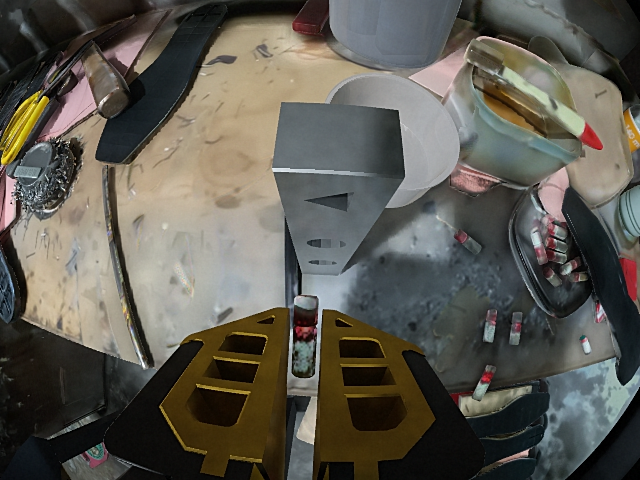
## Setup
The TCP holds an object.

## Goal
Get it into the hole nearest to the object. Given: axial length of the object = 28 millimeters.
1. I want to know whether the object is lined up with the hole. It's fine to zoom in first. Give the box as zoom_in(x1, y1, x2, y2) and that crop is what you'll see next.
zoom_in(190, 170, 410, 390)
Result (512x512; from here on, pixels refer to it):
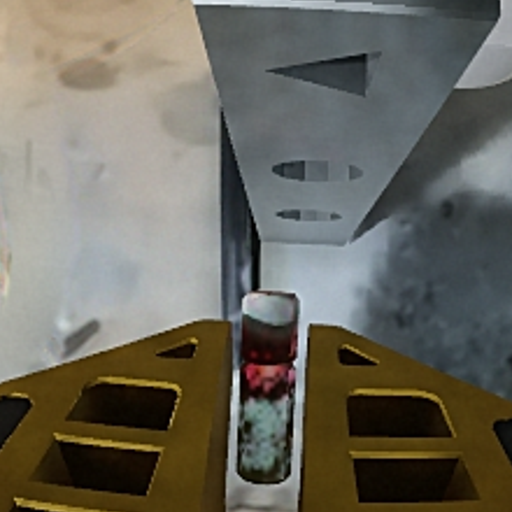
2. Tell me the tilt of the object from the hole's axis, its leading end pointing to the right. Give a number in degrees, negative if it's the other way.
0
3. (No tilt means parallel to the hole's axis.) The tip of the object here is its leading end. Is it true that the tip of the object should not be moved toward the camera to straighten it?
Yes
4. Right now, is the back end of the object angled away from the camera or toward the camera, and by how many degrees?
Away from the camera, 7 degrees
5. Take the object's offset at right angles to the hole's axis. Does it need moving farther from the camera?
Yes.
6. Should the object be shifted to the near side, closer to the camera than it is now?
No
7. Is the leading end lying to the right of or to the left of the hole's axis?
left
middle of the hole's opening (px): [317, 172]
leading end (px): [272, 292]
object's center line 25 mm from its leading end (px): [264, 456]
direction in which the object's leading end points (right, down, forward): [0.05, -0.99, 0.12]
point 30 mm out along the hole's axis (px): [309, 370]
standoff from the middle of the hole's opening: 0.0188 m
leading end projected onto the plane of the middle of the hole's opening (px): [278, 166]
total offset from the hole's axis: 0.0064 m
